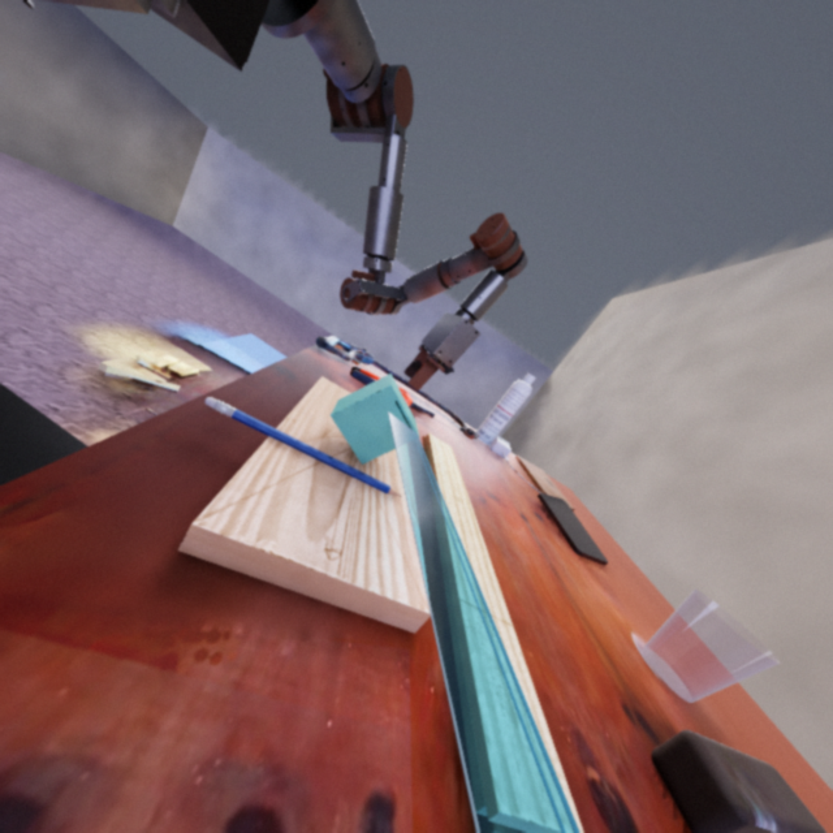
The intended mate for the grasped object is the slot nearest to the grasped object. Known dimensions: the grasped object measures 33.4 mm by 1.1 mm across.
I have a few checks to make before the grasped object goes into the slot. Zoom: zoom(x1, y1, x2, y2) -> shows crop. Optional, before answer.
zoom(320, 360, 470, 510)
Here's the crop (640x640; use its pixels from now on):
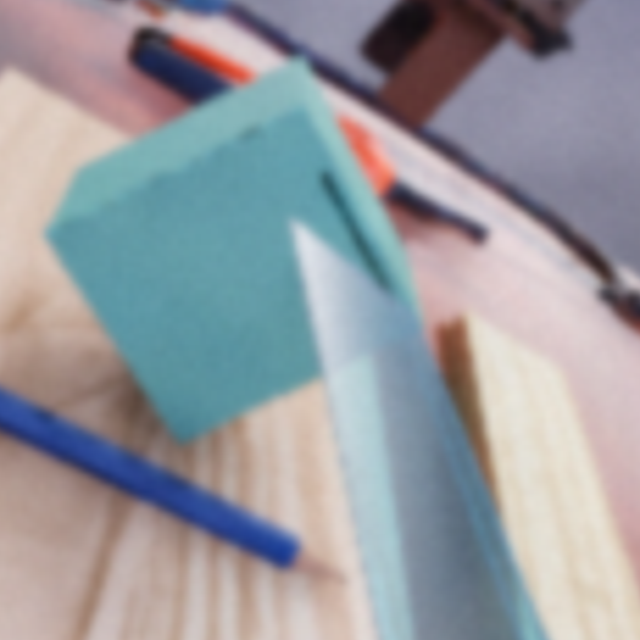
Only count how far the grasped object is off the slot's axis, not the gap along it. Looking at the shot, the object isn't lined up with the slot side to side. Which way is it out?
Left
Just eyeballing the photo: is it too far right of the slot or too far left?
It's too far left.
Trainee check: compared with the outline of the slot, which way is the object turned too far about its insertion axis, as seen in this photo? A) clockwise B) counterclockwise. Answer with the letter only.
B
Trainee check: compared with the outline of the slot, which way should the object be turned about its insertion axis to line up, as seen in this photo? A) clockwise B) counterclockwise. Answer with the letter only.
A
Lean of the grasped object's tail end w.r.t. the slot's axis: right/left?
right
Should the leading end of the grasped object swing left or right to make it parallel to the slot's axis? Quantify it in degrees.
right, 4 deg
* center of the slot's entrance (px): (360, 241)
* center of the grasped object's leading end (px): (353, 268)
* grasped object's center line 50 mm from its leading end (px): (388, 379)
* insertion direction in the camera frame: [-0.09, -0.36, 0.93]
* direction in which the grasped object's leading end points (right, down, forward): [-0.16, -0.34, 0.93]
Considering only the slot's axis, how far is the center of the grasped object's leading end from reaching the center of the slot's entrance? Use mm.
Can't tell exactly from this far: roughly 6 to 34 mm. A closer look would settle it.
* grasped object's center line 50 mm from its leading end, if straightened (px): (368, 383)
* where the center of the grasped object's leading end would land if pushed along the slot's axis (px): (350, 241)
